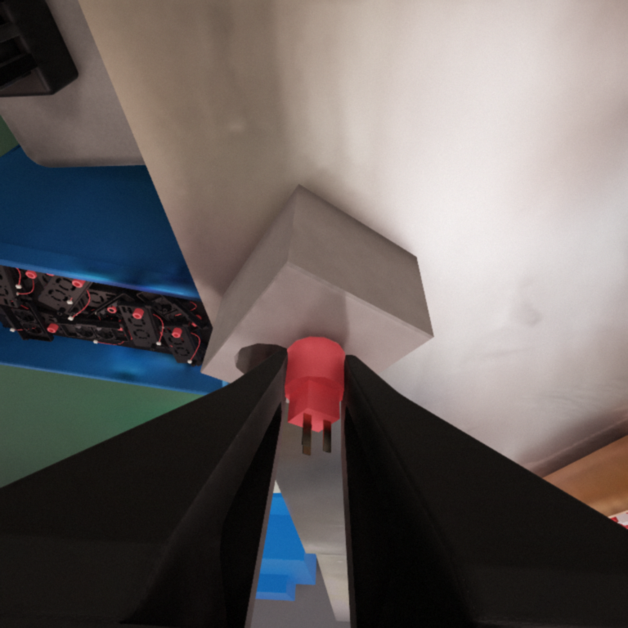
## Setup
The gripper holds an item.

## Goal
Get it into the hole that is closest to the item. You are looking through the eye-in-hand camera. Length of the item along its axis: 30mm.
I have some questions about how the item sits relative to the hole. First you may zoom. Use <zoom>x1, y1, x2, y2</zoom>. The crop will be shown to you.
<zoom>180, 220, 500, 540</zoom>
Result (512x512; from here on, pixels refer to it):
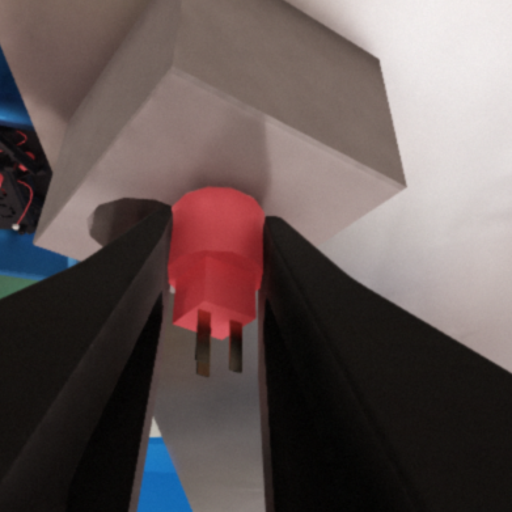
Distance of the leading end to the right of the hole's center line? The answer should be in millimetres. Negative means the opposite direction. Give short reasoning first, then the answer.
Leading end at [217, 213], hole at [142, 231]
Gap along the axis ≈ 0.4 mm
Pushed straight in, it lands at [217, 211]
Its miss has a component of 72.8 px right
Scale that way ≈ 5.23 px/mm
Offset = 72.8 / 5.23 = 13.9 mm
Answer: 13.9
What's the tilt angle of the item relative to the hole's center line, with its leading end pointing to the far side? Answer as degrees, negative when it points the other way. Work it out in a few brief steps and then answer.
Leading end at [217, 213]
20 mm back along its center line: [213, 312]
If it were straight, that would be at [212, 313]
The difference has a component of 0.5 px to the near side
At about 2.84 px/mm, that's 0.5 / 2.84 = 0.2 mm
Its back end leans asin(0.2 / 20) = 1° that way, so its leading end points to the far side
Answer: 1
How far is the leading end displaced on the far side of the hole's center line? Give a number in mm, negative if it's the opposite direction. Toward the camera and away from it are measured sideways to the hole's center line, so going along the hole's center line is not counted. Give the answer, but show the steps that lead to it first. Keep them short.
Leading end at [217, 213], hole at [142, 231]
Gap along the axis ≈ 0.4 mm
Pushed straight in, it lands at [217, 211]
Its miss has a component of 27.0 px to the near side
Scale that way ≈ 2.98 px/mm
Offset = 27.0 / 2.98 = 9.1 mm
Answer: -9.1
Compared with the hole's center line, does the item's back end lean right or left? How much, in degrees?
1° right
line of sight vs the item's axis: 54°
